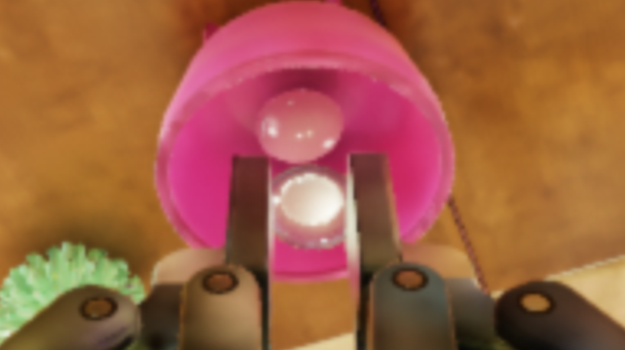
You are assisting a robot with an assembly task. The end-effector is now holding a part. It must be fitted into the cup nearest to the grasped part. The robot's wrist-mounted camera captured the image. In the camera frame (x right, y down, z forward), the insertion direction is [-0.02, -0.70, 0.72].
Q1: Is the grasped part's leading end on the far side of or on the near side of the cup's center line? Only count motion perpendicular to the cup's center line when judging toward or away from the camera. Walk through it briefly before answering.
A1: Leading end at (311, 200), cup at (305, 182)
Gap along the axis ≈ 2.3 mm
Pushed straight in, it lands at (311, 192)
Its miss has a component of 11.2 px to the far side
Scale that way ≈ 3.8 px/mm
Offset = 11.2 / 3.8 = 2.9 mm
So: Far side
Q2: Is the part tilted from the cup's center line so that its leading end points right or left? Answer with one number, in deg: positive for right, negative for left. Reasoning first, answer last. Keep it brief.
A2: Leading end at (311, 200)
10 mm back along its center line: (312, 227)
If it were straight, that would be at (314, 235)
The difference has a component of 1.6 px left
At about 5.28 px/mm, that's 1.6 / 5.28 = 0.3 mm
Its rear end leans asin(0.3 / 10) = 2° that way, so its leading end points right
So: 2
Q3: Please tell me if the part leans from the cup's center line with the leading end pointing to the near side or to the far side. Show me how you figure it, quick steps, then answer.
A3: If it were straight, the part would be seen about 42° from end-on
It's seen about 30° from end-on
Its rear end leans 42 - 30 = 12° to the near side, so its leading end points to the far side
So: Far side
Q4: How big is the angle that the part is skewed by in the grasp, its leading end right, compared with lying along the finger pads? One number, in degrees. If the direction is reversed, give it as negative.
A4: 0
